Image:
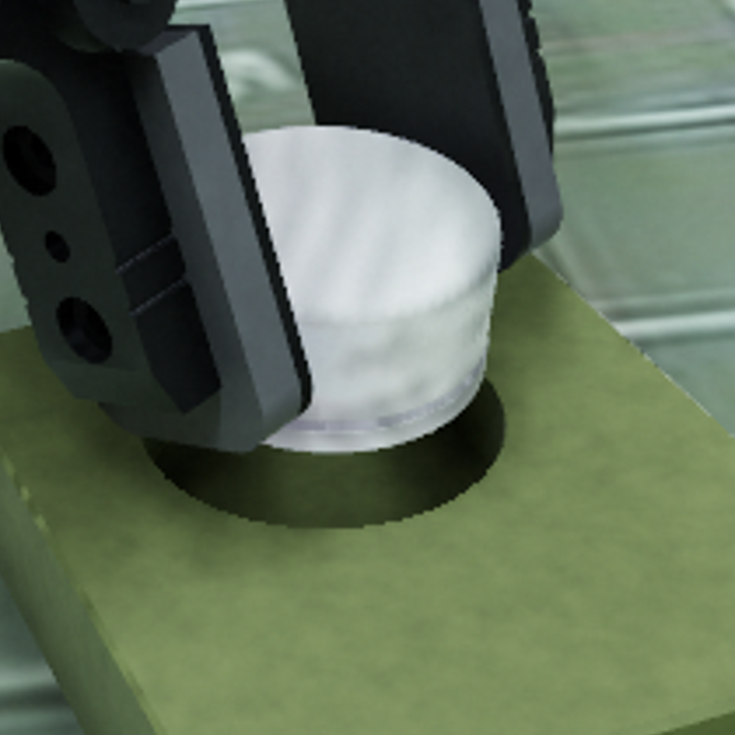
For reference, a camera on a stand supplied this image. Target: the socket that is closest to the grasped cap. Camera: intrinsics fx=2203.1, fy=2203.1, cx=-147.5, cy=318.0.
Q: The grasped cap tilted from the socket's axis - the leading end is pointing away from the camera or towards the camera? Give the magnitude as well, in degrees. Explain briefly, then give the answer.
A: Leading end at (316, 347)
10 mm back along its center line: (323, 263)
If it were straight, that would be at (316, 259)
The difference has a component of 3.5 px towards the camera
At about 5.64 px/mm, that's 3.5 / 5.64 = 0.6 mm
Its upper end leans asin(0.6 / 10) = 3° that way, so its leading end points away from the camera
Final answer: Away, 3°
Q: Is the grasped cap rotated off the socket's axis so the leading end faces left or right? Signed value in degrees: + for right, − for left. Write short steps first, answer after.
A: Leading end at (316, 347)
10 mm back along its center line: (323, 263)
If it were straight, that would be at (316, 259)
The difference has a component of 6.7 px right
At about 10.9 px/mm, that's 6.7 / 10.9 = 0.6 mm
Its upper end leans asin(0.6 / 10) = 3° that way, so its leading end points left
Final answer: -3
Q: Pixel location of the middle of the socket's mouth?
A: (319, 416)
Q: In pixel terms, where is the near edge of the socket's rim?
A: (319, 529)
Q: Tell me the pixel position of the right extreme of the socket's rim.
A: (505, 418)
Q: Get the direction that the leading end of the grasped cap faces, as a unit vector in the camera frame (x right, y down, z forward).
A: [0.06, 0.80, 0.60]
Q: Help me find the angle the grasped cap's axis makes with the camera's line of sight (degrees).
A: 52°
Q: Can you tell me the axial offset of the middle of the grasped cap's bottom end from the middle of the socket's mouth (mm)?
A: 8.2 mm
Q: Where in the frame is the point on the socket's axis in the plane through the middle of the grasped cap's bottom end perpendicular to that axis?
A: (319, 347)
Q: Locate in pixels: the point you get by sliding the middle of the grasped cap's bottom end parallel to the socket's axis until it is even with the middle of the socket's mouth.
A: (316, 416)
